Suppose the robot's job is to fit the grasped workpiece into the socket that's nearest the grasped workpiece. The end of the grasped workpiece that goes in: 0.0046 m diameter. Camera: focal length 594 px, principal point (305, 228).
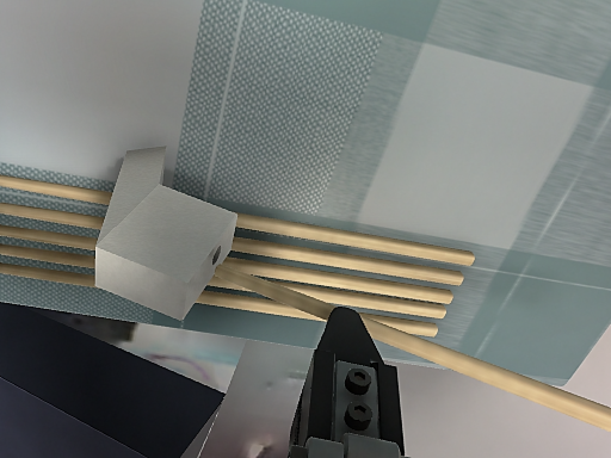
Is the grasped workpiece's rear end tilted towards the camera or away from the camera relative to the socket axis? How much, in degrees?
4° towards
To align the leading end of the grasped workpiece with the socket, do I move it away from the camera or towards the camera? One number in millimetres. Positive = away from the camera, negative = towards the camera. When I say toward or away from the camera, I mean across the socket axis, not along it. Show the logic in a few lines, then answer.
Leading end at (216, 269), socket at (216, 255)
Gap along the axis ≈ 2.1 mm
Pushed straight in, it lands at (209, 266)
Its miss has a component of 2.0 px towards the camera
Scale that way ≈ 0.73 px/mm
Offset = 2.0 / 0.73 = 2.7 mm
=> 2.7
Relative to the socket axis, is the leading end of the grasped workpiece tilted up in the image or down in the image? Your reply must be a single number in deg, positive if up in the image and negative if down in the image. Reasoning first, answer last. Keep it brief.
Leading end at (216, 269)
50 mm back along its center line: (369, 327)
If it were straight, that would be at (368, 329)
The difference has a component of 1.9 px up in the image
At about 3.39 px/mm, that's 1.9 / 3.39 = 0.6 mm
Its rear end leans asin(0.6 / 50) = 1° that way, so its leading end points down in the image
=> -1
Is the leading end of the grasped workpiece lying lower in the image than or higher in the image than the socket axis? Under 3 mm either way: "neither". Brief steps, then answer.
Leading end at (216, 269), socket at (216, 255)
Gap along the axis ≈ 2.1 mm
Pushed straight in, it lands at (209, 266)
Its miss has a component of 13.3 px down in the image
Scale that way ≈ 3.23 px/mm
Offset = 13.3 / 3.23 = 4.1 mm
=> lower
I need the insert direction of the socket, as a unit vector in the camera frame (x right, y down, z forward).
[-0.93, -0.35, 0.10]
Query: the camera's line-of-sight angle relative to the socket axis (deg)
77
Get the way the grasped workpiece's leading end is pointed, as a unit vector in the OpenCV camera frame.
[-0.93, -0.33, 0.17]
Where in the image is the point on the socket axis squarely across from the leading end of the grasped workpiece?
(222, 257)
